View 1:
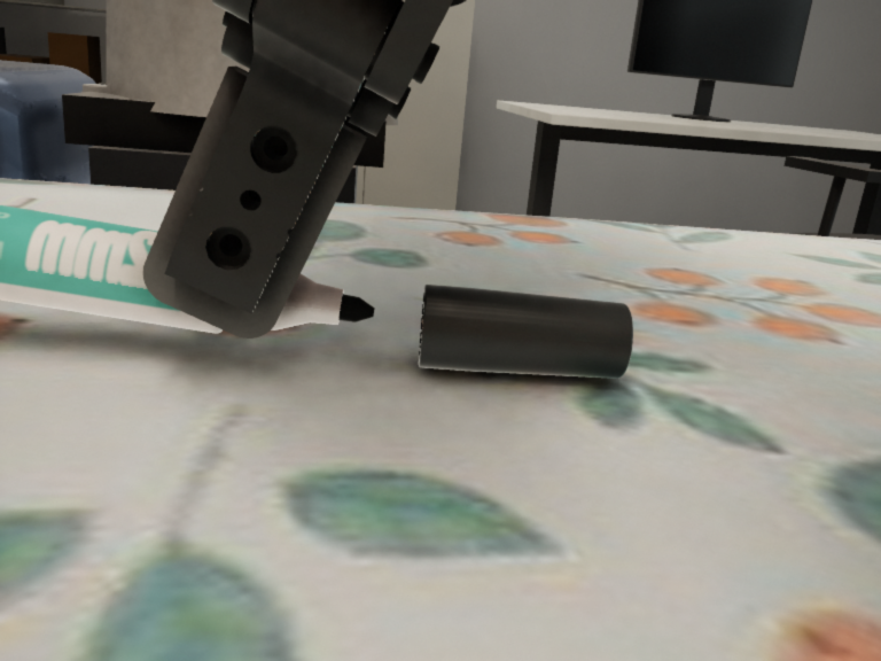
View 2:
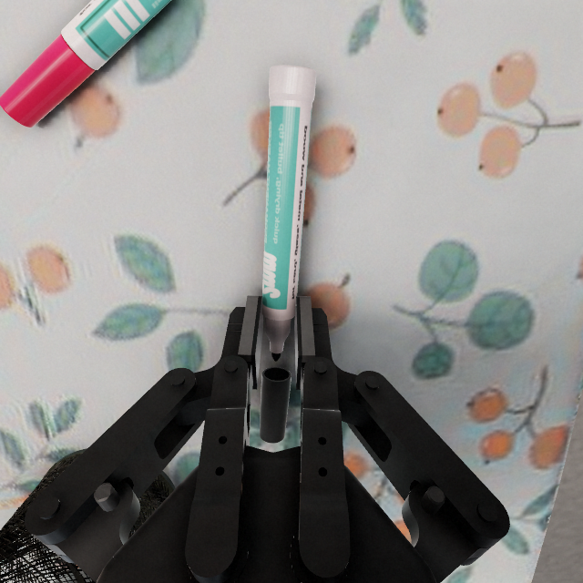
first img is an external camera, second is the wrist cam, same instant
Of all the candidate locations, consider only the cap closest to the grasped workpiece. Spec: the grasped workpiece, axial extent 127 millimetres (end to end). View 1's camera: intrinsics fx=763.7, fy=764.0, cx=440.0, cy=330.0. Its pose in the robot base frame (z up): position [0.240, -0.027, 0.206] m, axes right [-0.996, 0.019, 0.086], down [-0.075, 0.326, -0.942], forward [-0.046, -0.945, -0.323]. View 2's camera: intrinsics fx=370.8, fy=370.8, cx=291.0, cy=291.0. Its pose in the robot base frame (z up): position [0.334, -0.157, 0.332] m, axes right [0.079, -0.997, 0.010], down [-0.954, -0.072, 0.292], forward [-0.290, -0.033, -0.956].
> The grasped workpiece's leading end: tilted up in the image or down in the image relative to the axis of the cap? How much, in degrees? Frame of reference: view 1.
5° down
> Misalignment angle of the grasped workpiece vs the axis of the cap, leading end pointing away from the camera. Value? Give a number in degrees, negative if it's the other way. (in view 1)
2
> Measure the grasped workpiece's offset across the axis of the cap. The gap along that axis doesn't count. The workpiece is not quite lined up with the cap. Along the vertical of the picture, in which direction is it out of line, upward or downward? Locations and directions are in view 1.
Upward
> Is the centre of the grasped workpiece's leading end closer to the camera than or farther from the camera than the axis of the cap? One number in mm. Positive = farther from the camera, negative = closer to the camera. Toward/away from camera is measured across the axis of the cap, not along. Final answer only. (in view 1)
-1.6
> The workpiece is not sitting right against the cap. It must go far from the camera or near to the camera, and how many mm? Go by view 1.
Far from the camera, by 1.6 mm.
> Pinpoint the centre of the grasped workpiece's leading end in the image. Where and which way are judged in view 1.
(374, 312)
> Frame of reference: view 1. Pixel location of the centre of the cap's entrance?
(421, 325)
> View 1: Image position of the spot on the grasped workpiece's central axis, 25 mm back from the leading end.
(234, 290)
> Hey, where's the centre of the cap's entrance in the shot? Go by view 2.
(276, 374)
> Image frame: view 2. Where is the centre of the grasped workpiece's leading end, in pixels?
(275, 360)
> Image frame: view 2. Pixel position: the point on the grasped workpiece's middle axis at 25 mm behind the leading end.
(278, 315)
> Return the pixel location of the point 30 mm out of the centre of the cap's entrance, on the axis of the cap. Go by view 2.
(280, 319)
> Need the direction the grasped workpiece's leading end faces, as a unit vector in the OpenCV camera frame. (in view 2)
[-0.07, 0.92, 0.38]
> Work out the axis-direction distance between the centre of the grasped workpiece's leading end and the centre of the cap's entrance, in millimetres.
8.8
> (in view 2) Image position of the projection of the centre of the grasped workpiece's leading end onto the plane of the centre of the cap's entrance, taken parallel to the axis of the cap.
(274, 376)
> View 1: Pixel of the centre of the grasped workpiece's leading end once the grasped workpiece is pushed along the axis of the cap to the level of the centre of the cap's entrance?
(422, 316)
